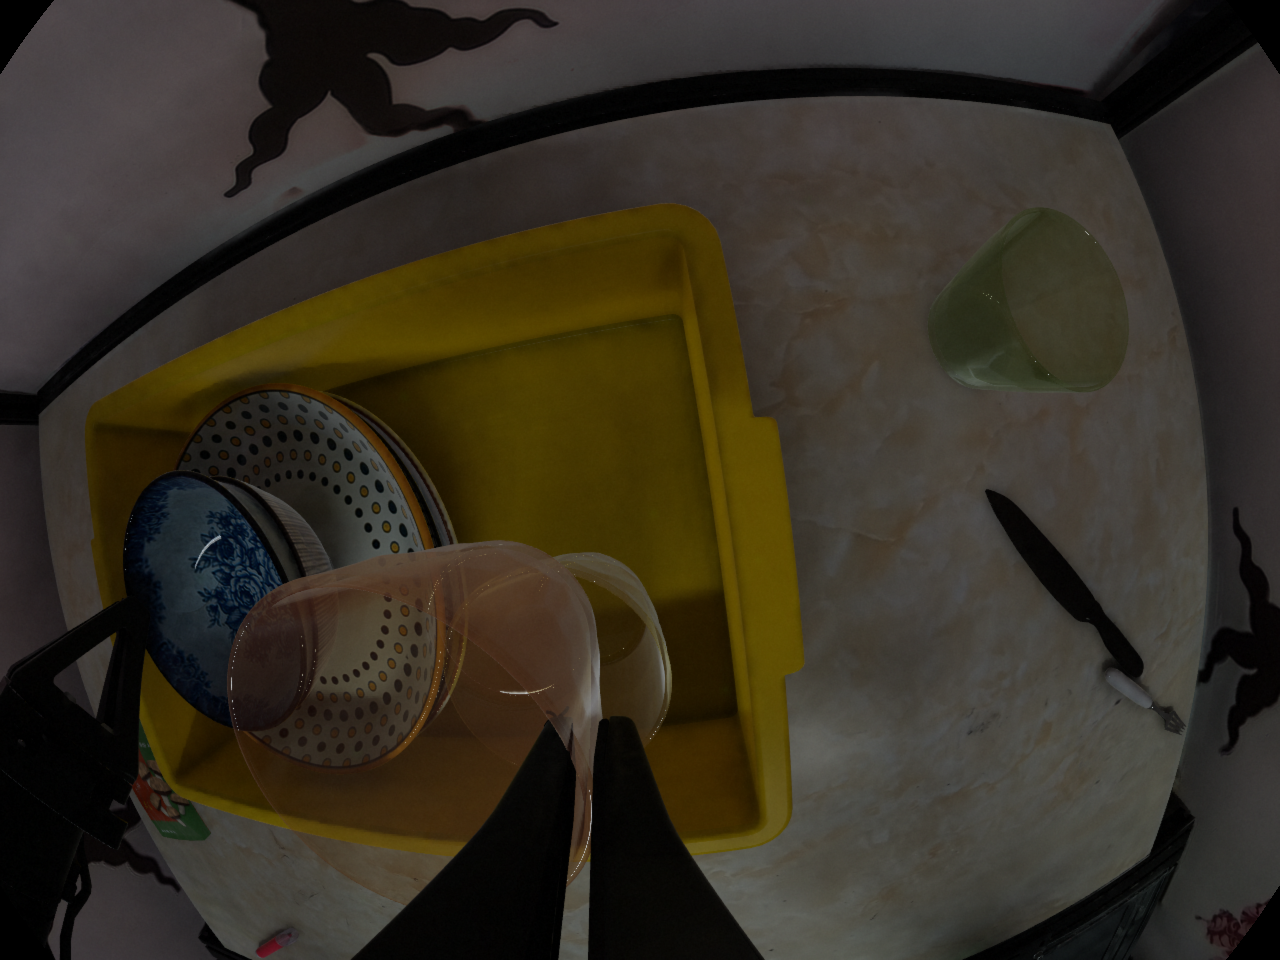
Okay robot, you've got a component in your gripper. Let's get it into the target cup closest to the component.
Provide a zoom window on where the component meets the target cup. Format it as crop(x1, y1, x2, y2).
crop(180, 320, 810, 950)
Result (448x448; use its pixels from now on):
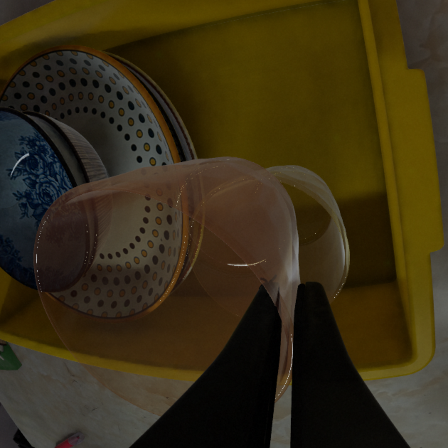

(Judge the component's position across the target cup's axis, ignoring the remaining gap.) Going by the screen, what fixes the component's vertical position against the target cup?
Bring it lower

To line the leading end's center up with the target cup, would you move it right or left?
Right

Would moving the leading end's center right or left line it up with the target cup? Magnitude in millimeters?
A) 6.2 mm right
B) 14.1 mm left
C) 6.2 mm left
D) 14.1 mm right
D

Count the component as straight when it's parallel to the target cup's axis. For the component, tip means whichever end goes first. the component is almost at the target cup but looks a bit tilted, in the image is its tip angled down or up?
its tip is angled up.

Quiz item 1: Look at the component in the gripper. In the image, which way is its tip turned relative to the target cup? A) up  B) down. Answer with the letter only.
A
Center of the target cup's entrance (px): [264, 256]
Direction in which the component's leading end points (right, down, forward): [0.05, -0.08, 1.00]
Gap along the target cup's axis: 2.4 mm
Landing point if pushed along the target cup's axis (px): [234, 217]
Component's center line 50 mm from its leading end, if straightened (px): [193, 259]
